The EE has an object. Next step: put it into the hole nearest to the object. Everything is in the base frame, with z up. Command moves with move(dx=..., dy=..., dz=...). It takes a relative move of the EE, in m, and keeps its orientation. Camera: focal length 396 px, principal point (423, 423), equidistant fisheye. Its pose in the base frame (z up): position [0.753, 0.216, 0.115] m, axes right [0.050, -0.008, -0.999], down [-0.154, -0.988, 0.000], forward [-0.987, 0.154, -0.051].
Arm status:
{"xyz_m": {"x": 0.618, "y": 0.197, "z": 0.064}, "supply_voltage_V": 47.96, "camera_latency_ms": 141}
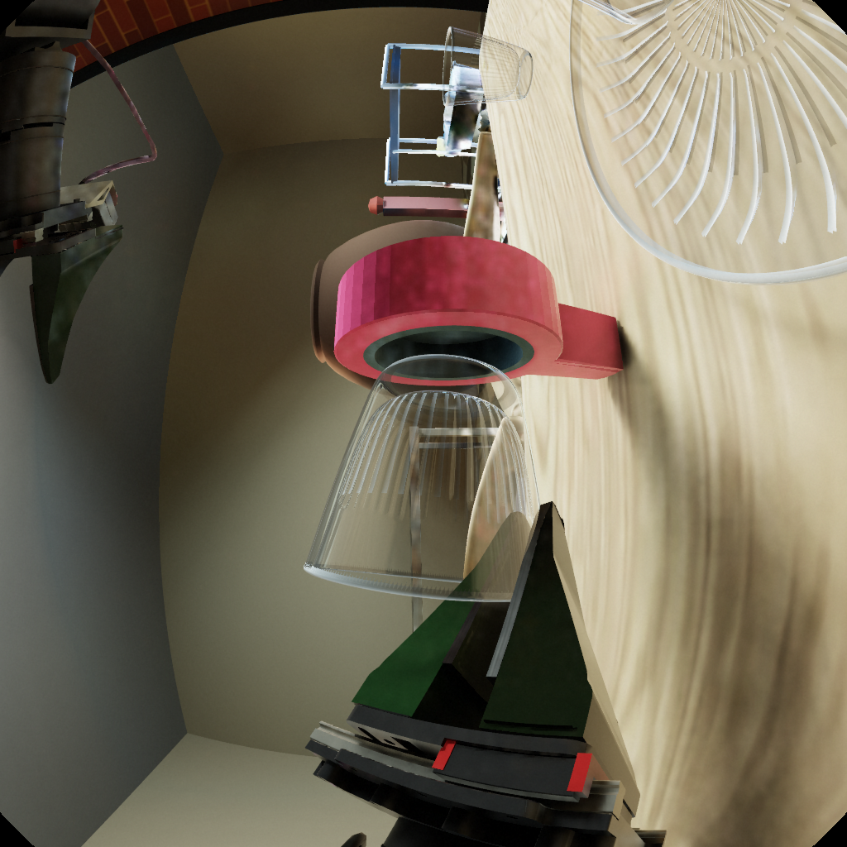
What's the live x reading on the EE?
0.618

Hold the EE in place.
move(dx=0.000, dy=0.000, dz=0.000)
